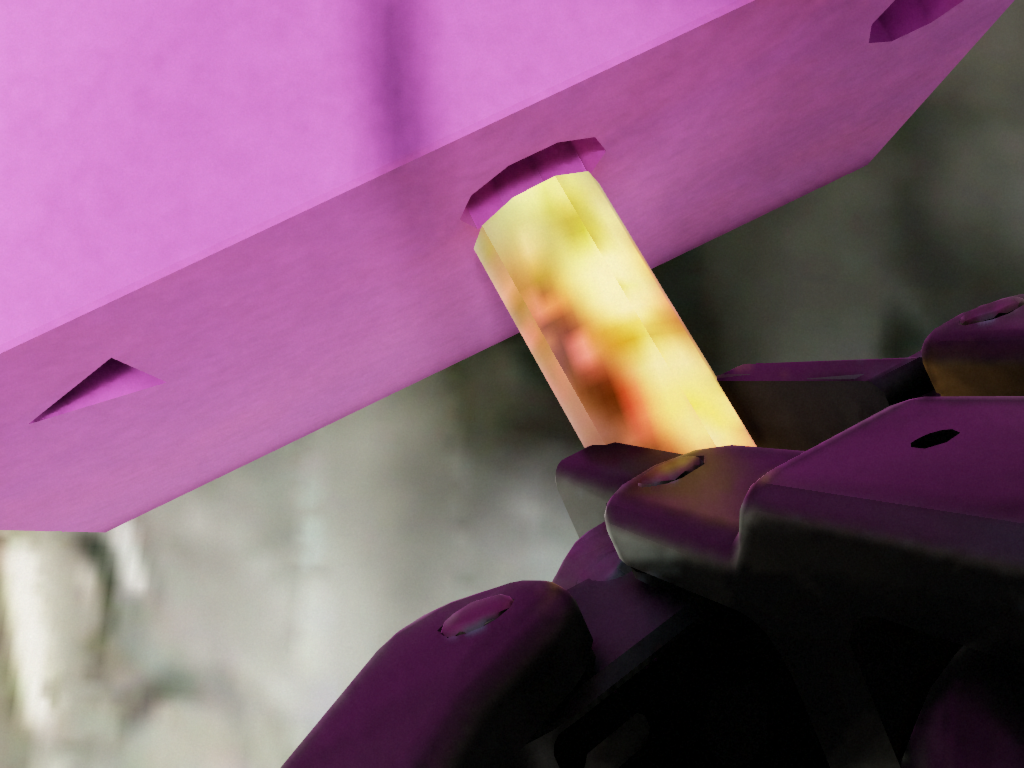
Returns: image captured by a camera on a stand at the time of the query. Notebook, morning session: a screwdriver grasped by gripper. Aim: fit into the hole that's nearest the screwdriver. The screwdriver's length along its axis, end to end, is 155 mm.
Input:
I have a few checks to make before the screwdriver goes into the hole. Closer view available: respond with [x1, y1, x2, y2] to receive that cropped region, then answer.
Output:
[350, 80, 790, 520]
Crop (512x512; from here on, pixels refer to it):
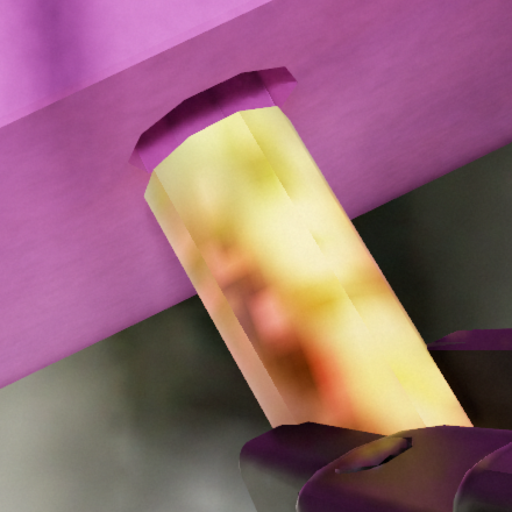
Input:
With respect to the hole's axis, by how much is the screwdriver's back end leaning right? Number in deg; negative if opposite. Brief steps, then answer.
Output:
Leading end at (216, 156)
30 mm back along its center line: (354, 395)
If it were straight, that would be at (343, 402)
The difference has a component of 13.1 px right
At about 9.7 px/mm, that's 13.1 / 9.7 = 1.4 mm
Its back end leans asin(1.4 / 30) = 3° that way, so its leading end points left
Answer: 3
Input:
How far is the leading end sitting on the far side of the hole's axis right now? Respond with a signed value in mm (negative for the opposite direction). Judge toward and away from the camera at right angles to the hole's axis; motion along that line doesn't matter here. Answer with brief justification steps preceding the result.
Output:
Leading end at (216, 156), hole at (213, 122)
Gap along the axis ≈ 2.0 mm
Pushed straight in, it lands at (207, 140)
Its miss has a component of 13.0 px away from the camera
Scale that way ≈ 2.95 px/mm
Offset = 13.0 / 2.95 = 4.4 mm
Answer: 4.4
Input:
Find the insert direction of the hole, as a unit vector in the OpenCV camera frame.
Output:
[-0.44, -0.89, 0.15]
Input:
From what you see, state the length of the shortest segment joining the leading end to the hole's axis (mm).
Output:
4.6
